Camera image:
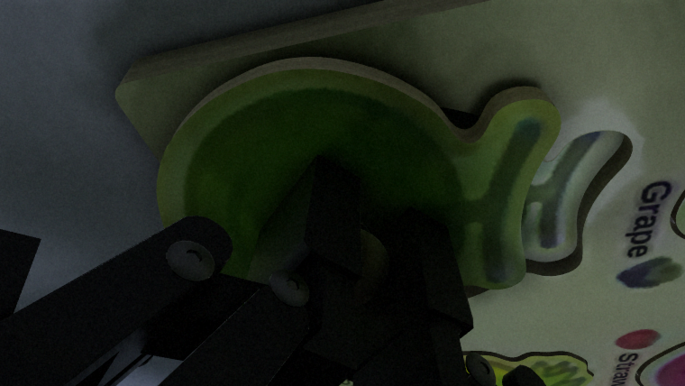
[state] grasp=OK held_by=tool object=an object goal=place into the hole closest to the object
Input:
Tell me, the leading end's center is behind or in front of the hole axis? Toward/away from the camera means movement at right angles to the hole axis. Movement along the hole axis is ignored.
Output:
in front
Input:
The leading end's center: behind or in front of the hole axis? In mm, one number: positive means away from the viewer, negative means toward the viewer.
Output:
-12.3
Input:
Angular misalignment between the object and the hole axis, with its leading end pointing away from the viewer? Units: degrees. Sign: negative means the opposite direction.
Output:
7
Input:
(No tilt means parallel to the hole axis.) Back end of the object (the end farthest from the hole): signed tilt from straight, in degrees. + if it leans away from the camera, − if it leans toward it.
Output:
-7°
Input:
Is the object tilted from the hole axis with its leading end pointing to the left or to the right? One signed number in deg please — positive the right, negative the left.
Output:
-2
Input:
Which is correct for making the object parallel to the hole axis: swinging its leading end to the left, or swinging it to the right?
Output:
right
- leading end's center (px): [360, 206]
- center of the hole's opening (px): [443, 224]
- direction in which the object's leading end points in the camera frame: [0.02, -0.61, 0.79]
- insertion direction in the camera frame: [0.04, -0.71, 0.70]
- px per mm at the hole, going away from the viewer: 3.6
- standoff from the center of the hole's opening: 5.9 mm
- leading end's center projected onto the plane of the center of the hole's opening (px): [361, 181]
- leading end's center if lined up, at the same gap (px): [446, 249]
